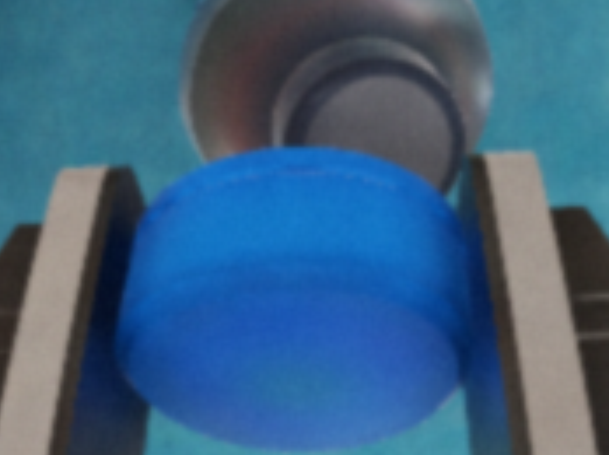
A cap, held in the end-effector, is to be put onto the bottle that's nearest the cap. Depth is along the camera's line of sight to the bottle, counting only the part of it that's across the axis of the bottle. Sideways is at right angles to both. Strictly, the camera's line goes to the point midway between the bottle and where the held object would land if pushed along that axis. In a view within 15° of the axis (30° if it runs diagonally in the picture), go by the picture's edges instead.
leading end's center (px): [299, 259]
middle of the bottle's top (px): [378, 152]
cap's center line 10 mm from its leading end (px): [298, 339]
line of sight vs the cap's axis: 51°
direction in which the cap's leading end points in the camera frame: [-0.02, -0.77, 0.64]
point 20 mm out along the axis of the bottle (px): [407, 202]
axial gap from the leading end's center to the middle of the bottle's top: 36 mm
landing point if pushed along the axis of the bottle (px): [276, 153]
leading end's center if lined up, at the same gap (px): [437, 256]

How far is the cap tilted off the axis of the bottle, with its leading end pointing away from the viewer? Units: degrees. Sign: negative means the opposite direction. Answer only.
-22

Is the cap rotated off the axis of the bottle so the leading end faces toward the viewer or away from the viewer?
toward

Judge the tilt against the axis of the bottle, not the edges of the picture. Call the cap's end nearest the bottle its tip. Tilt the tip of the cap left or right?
Left

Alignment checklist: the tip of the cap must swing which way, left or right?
left

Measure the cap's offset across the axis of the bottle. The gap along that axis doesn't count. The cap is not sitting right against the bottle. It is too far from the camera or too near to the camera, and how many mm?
Too near to the camera, by 6 mm.

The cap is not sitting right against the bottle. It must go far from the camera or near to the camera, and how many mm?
Far from the camera, by 6 mm.
